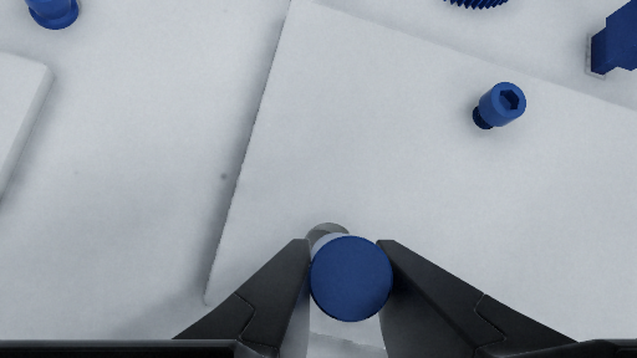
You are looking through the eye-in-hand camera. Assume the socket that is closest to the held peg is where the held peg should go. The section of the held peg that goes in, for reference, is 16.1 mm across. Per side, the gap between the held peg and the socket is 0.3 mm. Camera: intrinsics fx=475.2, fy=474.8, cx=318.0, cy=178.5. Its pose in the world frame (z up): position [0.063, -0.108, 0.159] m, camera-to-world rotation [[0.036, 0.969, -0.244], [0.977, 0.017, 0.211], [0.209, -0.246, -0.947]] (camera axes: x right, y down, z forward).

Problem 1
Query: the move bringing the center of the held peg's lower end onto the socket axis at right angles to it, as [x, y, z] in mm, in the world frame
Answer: [-3.2, -1.1, 0.0]
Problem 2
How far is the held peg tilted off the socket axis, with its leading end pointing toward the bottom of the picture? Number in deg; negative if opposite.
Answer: -9
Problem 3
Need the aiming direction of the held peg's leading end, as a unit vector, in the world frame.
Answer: [-0.14, 0.20, -0.97]
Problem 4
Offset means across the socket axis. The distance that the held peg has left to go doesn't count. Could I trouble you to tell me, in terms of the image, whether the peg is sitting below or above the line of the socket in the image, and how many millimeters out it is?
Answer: Below, 3 mm
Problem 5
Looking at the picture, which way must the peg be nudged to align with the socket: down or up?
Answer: Up
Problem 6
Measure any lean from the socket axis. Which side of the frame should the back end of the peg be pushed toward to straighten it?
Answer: Right
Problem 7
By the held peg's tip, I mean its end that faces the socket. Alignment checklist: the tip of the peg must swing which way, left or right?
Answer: left
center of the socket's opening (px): [329, 250]
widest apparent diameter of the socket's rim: 57 px
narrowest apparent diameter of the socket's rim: 54 px
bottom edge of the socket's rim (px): [329, 279]
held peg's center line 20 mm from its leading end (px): [340, 265]
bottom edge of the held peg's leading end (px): [337, 288]
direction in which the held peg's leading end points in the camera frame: [-0.01, 0.10, 0.99]
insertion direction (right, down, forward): [-0.21, 0.25, 0.95]
